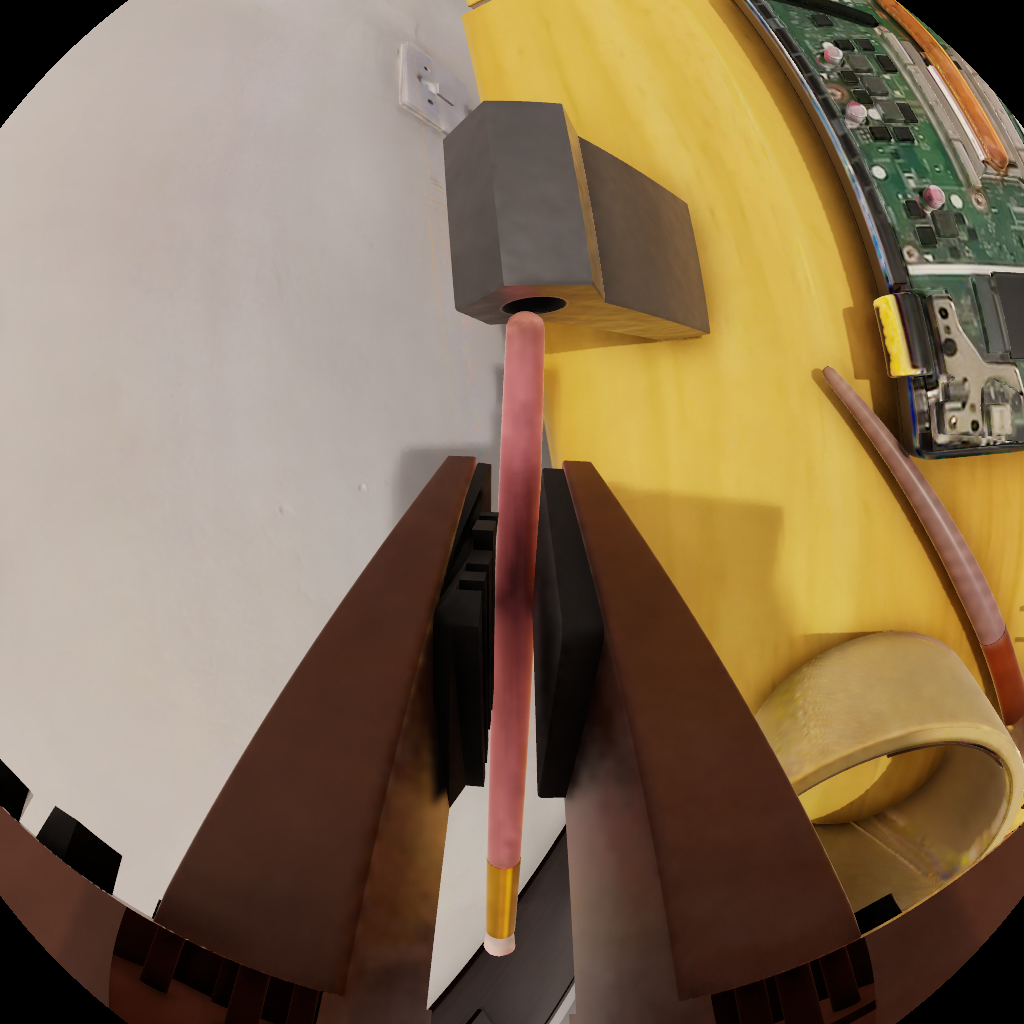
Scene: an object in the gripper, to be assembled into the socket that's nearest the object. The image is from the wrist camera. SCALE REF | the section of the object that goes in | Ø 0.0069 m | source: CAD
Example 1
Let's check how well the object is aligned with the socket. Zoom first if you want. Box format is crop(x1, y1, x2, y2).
crop(460, 280, 660, 480)
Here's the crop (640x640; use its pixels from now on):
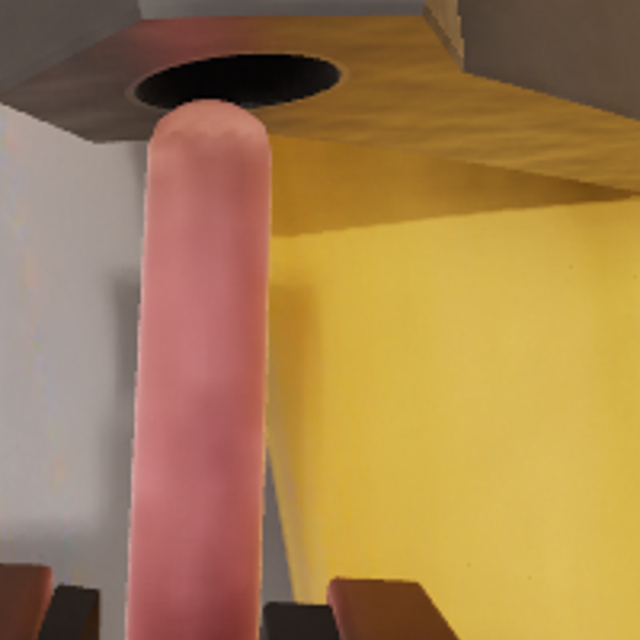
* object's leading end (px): (211, 109)
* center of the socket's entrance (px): (237, 84)
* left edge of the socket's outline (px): (134, 95)
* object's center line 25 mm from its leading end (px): (195, 549)
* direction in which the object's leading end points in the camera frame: [0.04, -1.00, -0.04]
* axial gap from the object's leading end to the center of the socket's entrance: 1.4 mm
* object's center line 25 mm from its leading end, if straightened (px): (254, 550)
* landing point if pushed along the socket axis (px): (208, 86)
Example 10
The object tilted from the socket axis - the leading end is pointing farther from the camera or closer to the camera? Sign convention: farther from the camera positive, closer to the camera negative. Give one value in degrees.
9
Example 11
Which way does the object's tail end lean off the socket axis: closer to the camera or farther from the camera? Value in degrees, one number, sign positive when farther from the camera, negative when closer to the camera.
-9
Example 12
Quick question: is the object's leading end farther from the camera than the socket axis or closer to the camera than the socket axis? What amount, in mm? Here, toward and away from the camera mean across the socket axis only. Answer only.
closer, 0.2 mm
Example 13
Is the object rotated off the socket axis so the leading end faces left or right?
right
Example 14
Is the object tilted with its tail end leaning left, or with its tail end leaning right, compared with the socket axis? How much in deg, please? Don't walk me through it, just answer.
left, 7 degrees
